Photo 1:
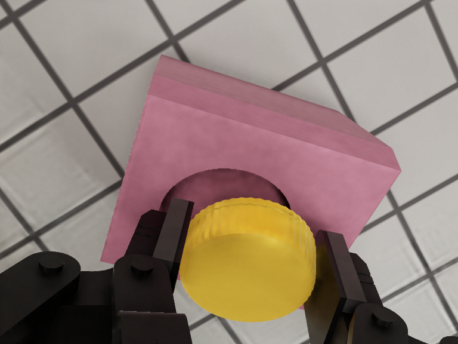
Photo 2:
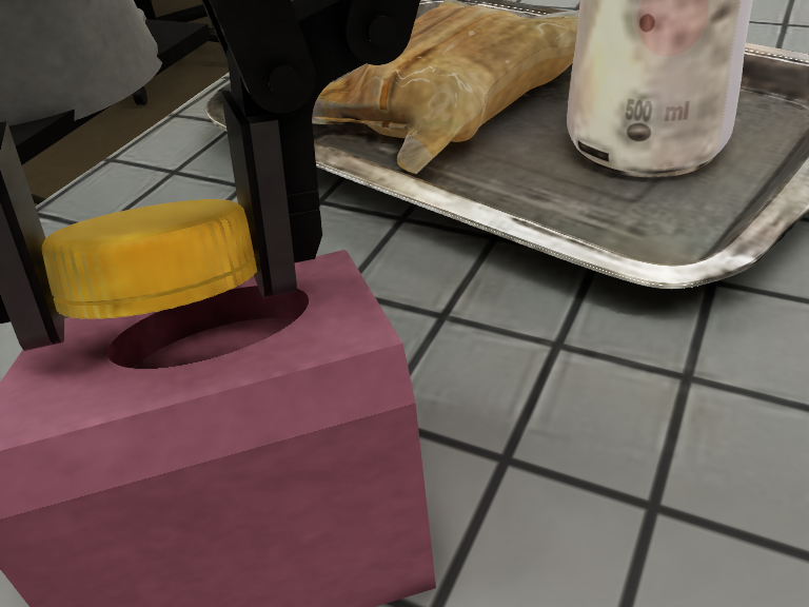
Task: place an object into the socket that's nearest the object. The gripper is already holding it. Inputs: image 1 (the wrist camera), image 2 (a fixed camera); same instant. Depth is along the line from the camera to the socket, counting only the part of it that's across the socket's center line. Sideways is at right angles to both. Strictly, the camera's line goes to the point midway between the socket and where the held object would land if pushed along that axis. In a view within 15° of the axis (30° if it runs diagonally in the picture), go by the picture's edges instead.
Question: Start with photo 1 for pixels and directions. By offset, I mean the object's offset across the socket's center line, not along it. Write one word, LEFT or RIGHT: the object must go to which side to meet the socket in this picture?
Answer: LEFT
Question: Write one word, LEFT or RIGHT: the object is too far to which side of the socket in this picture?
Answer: RIGHT
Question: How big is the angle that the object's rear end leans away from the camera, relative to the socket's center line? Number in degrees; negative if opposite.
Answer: 0
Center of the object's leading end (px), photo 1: (248, 247)
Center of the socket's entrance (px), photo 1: (225, 222)
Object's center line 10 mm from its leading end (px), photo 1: (247, 272)
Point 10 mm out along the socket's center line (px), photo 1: (224, 244)
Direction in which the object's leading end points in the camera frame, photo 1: [0.08, -0.61, 0.79]
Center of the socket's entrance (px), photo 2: (210, 322)
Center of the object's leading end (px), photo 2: (160, 285)
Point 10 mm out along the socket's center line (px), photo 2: (196, 278)
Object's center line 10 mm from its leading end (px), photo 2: (148, 237)
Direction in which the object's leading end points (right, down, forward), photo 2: [0.13, 0.94, 0.30]
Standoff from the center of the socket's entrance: 10.9 mm
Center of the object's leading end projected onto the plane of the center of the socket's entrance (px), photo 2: (176, 334)
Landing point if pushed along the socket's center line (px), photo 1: (248, 222)
